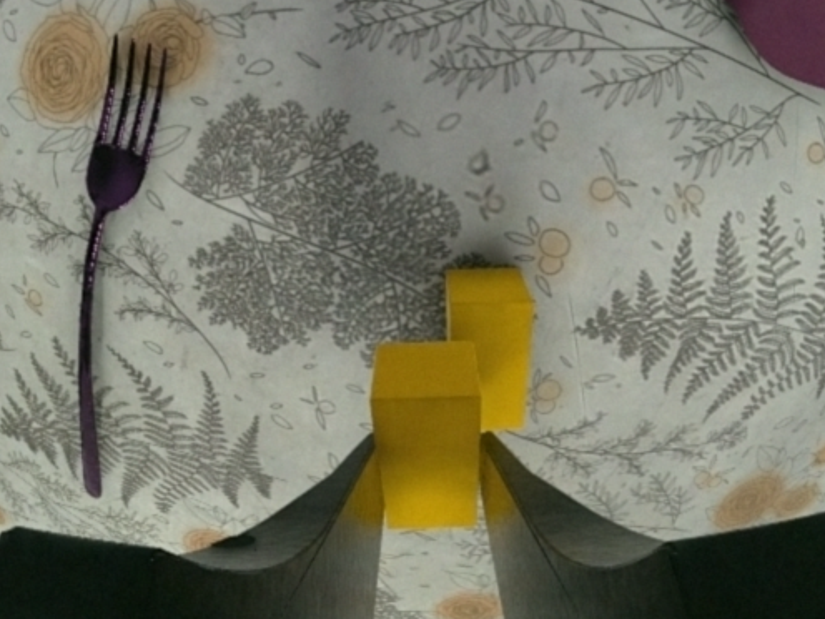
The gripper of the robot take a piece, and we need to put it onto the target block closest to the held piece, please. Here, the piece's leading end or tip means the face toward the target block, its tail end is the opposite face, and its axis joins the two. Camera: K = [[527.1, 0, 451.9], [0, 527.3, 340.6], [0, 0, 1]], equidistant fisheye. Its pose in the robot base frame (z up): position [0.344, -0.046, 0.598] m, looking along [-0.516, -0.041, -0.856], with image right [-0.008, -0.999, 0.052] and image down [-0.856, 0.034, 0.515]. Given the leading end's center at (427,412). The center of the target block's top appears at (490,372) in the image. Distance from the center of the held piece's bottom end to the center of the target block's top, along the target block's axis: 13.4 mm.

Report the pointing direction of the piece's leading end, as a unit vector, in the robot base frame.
[0.02, 0.00, -1.00]

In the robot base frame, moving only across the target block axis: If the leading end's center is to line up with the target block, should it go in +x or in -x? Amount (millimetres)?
4 mm +x

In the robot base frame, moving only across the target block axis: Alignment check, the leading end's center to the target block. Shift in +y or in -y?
-y

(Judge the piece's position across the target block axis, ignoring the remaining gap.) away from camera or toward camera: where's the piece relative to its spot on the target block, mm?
away from camera, 3 mm

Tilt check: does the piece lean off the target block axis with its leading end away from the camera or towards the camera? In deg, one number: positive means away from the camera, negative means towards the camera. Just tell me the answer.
-1.3

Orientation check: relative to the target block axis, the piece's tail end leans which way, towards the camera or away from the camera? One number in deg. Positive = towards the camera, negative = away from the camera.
-1.3

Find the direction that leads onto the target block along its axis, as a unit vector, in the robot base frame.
[0.00, 0.00, -1.00]

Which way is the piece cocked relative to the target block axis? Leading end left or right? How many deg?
0.3° right

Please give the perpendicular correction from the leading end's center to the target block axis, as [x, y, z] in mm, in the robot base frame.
[4.4, -19.9, 0.0]
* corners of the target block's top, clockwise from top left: (448,302), (535,300), (524,430), (450,434)
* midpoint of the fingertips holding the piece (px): (428,425)
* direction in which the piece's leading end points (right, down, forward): [-0.05, -0.53, 0.84]
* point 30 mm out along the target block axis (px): (502,435)
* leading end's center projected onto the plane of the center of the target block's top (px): (427,386)
